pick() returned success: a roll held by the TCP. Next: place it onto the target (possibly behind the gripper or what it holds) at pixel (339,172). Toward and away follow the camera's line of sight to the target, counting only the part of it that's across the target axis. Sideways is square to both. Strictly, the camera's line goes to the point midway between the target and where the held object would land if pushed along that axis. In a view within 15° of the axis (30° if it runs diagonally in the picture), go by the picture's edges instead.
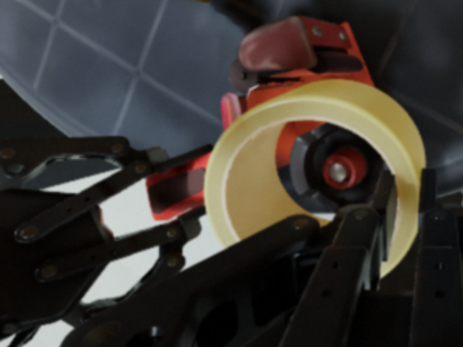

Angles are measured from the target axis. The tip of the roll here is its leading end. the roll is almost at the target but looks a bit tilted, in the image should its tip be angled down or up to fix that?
its tip should be angled down.
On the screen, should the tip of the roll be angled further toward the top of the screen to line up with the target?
No
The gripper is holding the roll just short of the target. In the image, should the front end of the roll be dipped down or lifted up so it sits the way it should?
down
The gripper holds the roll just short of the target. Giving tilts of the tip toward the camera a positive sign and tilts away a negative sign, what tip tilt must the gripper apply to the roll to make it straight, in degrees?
+6°
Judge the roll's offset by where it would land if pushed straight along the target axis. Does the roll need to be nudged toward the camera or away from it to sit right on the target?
Away from it
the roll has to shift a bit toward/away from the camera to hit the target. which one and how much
away, 11.0 mm
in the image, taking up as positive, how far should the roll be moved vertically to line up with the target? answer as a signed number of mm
-4.6 mm
